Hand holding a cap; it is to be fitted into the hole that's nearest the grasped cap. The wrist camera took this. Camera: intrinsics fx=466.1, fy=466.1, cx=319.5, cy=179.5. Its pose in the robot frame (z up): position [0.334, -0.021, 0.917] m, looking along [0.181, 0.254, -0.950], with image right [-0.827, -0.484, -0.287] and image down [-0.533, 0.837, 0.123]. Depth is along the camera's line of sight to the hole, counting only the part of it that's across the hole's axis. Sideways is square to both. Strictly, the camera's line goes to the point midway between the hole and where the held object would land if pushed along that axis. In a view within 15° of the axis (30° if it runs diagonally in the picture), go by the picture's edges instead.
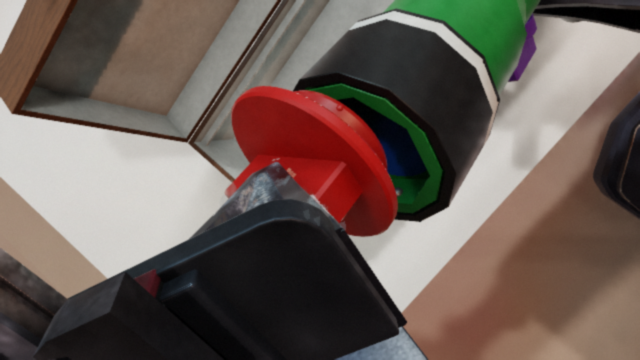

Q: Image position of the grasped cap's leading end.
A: [332, 141]
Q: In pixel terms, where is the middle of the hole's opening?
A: [362, 154]
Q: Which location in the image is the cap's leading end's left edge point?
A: [280, 99]
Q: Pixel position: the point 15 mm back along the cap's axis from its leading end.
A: [304, 175]
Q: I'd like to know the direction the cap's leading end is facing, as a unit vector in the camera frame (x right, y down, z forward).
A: [0.57, -0.70, 0.44]
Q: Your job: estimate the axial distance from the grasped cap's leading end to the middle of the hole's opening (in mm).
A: 5.0 mm
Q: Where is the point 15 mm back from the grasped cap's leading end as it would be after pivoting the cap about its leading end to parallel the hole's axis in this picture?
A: [305, 173]
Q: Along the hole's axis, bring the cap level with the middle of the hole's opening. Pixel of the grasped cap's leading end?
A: [340, 131]
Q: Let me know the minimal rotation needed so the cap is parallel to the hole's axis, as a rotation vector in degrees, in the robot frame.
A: [4, -1, 1]
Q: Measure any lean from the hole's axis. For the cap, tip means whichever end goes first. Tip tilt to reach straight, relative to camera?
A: 4° away from the camera.
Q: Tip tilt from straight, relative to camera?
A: 4° toward the camera.
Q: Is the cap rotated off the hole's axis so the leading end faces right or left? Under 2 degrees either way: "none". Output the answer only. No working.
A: none
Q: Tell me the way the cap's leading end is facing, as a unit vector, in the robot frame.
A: [-0.02, -0.75, -0.66]
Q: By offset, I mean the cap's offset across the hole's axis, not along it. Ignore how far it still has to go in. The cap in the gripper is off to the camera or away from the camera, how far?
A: To the camera, 2.5 mm.
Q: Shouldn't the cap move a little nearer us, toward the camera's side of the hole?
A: No
